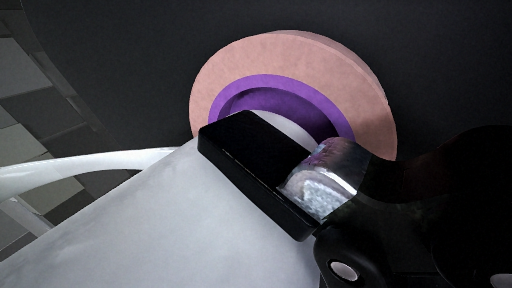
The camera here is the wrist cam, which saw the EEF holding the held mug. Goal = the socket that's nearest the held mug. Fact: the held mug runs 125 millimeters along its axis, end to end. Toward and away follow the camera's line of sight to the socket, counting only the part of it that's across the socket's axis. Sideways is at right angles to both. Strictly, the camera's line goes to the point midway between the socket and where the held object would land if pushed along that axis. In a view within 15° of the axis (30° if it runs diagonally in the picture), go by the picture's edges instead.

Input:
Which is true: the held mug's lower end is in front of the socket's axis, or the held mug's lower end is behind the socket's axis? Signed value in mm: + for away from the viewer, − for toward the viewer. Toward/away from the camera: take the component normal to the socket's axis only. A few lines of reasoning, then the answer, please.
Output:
Leading end at [265, 162], socket at [271, 151]
Gap along the axis ≈ 1.7 mm
Pushed straight in, it lands at [266, 161]
Its miss has a component of 10.9 px away from the viewer
Scale that way ≈ 1.25 px/mm
Offset = 10.9 / 1.25 = 8.7 mm
=> 8.7

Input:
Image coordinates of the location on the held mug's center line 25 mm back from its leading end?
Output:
[246, 193]

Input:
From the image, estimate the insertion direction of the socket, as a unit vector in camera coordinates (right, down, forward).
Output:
[0.40, -0.53, 0.75]

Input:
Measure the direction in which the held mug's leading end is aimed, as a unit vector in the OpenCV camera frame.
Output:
[0.42, -0.53, 0.73]

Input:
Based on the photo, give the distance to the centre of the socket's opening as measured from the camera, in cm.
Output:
10.7 cm

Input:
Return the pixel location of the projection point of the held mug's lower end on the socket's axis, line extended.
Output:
[270, 152]

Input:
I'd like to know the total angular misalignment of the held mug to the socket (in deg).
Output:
1°
